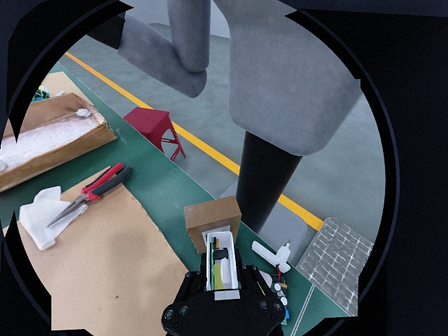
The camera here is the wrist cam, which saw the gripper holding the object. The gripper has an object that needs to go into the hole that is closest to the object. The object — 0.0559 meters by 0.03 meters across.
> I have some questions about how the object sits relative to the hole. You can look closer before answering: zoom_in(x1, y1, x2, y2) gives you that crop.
zoom_in(150, 210, 250, 310)
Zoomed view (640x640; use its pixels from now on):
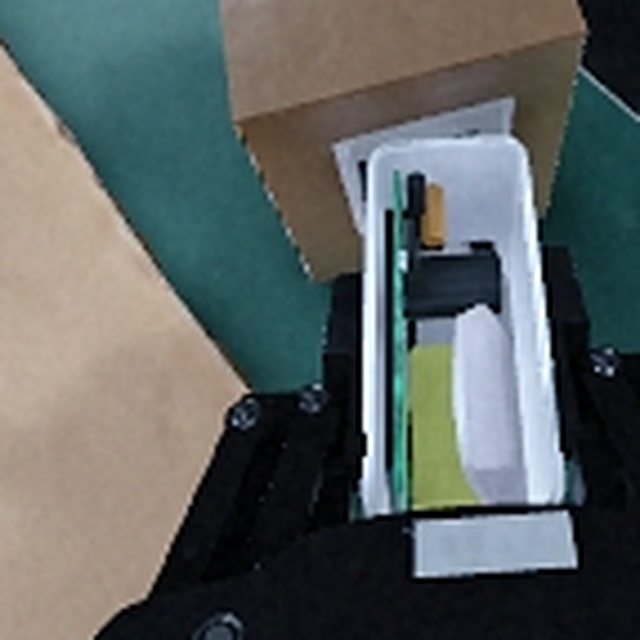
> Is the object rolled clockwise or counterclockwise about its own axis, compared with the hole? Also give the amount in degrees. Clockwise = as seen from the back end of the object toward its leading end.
2° clockwise
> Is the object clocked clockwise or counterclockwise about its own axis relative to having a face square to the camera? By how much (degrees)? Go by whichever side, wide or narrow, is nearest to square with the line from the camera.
1° clockwise
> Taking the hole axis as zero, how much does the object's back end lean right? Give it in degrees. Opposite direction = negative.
-10
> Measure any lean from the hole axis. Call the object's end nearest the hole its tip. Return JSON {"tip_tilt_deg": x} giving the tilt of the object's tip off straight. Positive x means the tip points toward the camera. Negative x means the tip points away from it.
{"tip_tilt_deg": -12}
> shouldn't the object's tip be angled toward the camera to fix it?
yes
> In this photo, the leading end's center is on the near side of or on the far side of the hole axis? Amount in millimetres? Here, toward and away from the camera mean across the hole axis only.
Can't tell exactly from this view: probably between 5.0 mm to the near side and 9.0 mm to the far side. A closer look or another angle would help.
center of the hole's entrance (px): (429, 172)
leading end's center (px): (447, 207)
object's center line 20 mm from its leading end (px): (452, 312)
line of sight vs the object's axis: 64°
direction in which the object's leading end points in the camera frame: [-0.07, -0.62, 0.78]
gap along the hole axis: 7.8 mm
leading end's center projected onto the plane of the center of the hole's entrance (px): (438, 169)
